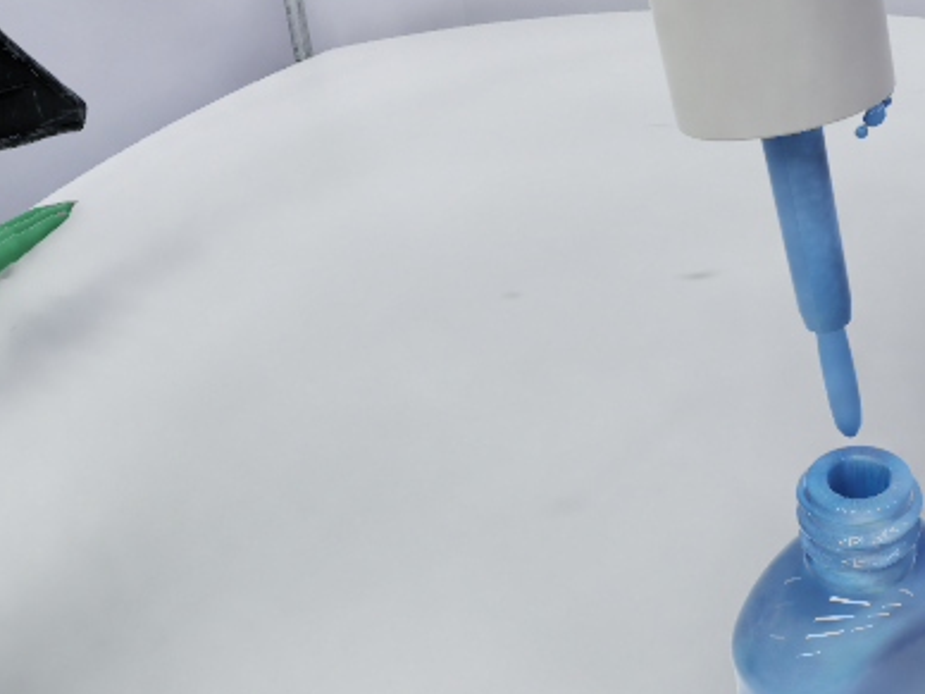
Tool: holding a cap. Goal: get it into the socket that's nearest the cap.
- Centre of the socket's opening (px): (858, 476)
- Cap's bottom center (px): (850, 433)
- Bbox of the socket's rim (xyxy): [827, 456, 890, 496]
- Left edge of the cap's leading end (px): (836, 434)
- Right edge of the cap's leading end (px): (864, 431)
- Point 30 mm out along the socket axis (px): (859, 182)
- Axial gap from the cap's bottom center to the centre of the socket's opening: 2.9 mm
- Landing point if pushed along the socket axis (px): (851, 456)

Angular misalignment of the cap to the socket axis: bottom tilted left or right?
Right

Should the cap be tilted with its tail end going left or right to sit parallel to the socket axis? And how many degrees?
Right, 8°

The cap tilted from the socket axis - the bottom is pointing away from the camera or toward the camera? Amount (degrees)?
Away, 4°

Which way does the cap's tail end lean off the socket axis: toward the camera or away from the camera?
Toward

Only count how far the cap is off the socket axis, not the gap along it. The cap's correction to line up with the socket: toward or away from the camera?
Toward

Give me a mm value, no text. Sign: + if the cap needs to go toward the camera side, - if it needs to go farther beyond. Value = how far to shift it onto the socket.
3.2

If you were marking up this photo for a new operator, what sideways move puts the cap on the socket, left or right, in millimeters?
Right, 0.7 mm

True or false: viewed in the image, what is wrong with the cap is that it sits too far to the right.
False
